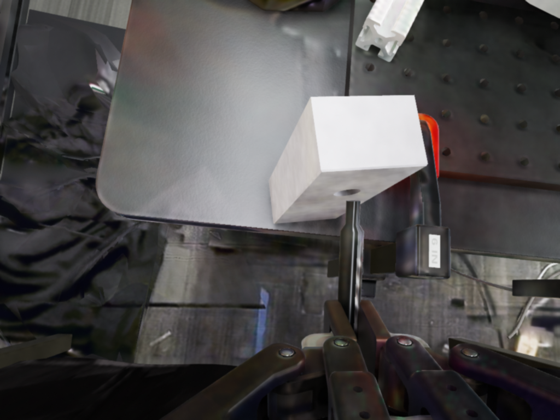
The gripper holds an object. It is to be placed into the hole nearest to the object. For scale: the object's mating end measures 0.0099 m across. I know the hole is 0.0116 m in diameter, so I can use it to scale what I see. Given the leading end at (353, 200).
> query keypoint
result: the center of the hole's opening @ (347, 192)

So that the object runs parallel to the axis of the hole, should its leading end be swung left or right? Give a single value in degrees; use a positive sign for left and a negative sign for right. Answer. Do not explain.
11

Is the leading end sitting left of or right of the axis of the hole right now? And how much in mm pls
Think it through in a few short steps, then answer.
Leading end at (353, 200), hole at (347, 192)
Gap along the axis ≈ 4.0 mm
Pushed straight in, it lands at (351, 191)
Its miss has a component of 4.8 px right
Scale that way ≈ 2.37 px/mm
Offset = 4.8 / 2.37 = 2.0 mm
Final answer: 2.0 mm right

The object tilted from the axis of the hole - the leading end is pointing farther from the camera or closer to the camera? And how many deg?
15° closer
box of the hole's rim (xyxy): [333, 189, 360, 196]
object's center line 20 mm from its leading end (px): (351, 246)
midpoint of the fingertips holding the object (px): (346, 320)
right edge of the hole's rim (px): (360, 190)
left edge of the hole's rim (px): (333, 194)
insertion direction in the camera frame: [-0.11, -0.98, 0.19]
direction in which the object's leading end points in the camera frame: [0.02, -0.99, -0.10]
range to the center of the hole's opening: 16.1 cm
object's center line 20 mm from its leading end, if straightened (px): (360, 247)
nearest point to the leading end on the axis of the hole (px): (348, 201)
